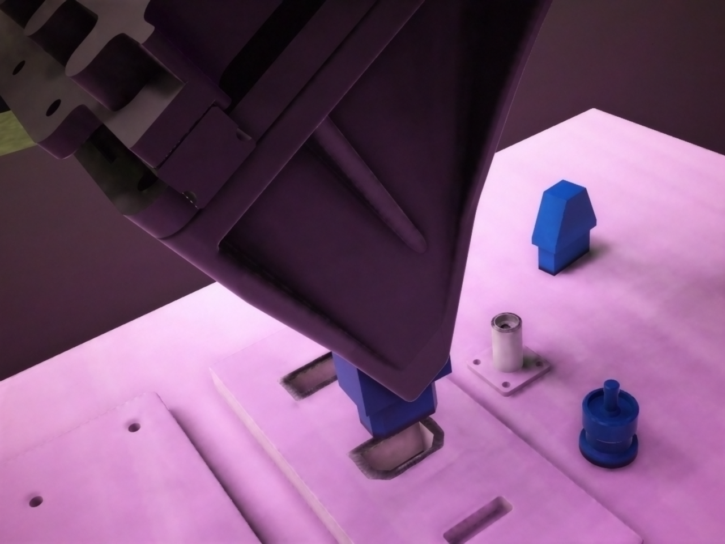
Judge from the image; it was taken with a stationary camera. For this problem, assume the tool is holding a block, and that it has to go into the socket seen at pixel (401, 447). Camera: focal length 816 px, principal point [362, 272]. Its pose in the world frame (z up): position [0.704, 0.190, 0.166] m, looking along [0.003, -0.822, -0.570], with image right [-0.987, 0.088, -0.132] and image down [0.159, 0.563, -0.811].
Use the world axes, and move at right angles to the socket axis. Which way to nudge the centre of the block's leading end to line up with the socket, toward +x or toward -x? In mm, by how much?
+x, 1.0 mm
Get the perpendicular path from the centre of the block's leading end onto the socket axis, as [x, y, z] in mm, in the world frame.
[1.0, -12.6, 0.0]
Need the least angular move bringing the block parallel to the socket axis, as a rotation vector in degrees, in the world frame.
[-1, -1, 0]
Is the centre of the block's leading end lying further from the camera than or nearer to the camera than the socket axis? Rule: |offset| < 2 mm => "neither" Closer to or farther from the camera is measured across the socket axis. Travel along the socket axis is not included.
nearer
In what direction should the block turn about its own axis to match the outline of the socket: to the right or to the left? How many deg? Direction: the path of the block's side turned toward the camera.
right, 4°
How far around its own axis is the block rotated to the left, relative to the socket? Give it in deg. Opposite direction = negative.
4
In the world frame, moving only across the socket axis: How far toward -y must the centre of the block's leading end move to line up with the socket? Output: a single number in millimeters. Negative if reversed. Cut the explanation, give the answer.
12.6
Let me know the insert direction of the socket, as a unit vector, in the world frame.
[0.00, 0.00, -1.00]
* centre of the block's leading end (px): [401, 415]
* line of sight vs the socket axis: 43°
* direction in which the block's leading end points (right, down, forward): [0.15, 0.82, 0.56]
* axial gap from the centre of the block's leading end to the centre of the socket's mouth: 23.4 mm
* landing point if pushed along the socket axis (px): [412, 486]
